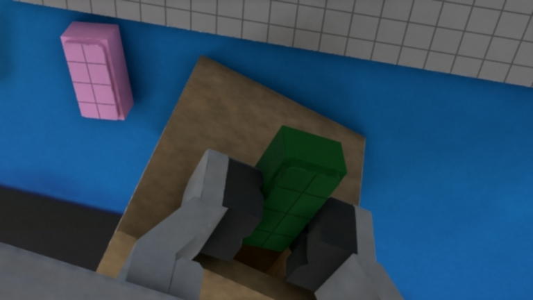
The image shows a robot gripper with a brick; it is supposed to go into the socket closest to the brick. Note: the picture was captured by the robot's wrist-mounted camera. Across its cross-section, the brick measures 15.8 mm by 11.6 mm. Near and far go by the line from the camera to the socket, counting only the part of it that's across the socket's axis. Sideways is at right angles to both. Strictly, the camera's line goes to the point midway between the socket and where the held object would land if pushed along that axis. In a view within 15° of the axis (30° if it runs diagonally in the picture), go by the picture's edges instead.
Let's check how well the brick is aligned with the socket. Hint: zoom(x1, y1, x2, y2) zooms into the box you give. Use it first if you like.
zoom(160, 110, 350, 300)
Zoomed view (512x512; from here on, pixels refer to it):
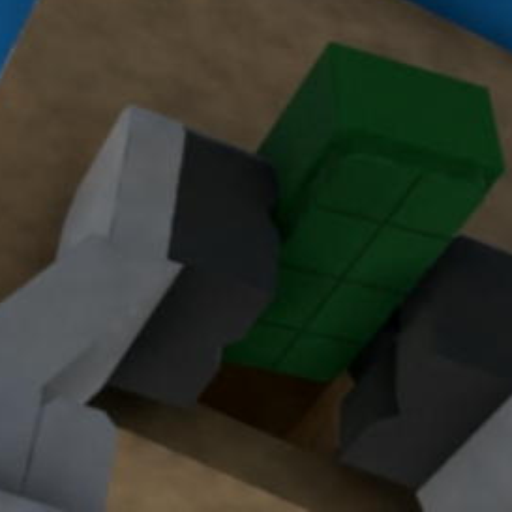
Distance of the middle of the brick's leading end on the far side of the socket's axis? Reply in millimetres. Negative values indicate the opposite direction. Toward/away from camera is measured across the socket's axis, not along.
1
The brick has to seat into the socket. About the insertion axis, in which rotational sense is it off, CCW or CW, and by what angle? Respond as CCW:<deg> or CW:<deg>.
CCW:15
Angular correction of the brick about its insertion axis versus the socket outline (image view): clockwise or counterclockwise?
clockwise
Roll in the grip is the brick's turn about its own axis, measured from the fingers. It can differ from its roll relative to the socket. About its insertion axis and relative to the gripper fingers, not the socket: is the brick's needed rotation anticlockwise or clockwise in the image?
clockwise
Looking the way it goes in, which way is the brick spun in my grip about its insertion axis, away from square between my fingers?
Counterclockwise
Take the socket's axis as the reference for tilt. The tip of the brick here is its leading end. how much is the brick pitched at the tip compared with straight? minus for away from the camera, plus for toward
+2°
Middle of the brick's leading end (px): [259, 329]
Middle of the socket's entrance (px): [263, 365]
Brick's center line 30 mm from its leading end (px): [410, 126]
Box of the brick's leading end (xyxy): [182, 264, 336, 388]
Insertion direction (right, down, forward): [-0.43, 0.63, 0.65]
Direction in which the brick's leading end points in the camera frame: [-0.43, 0.65, 0.63]
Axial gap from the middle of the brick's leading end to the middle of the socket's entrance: 3 mm
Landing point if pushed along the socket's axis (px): [247, 345]
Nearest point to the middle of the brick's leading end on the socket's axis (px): [276, 348]
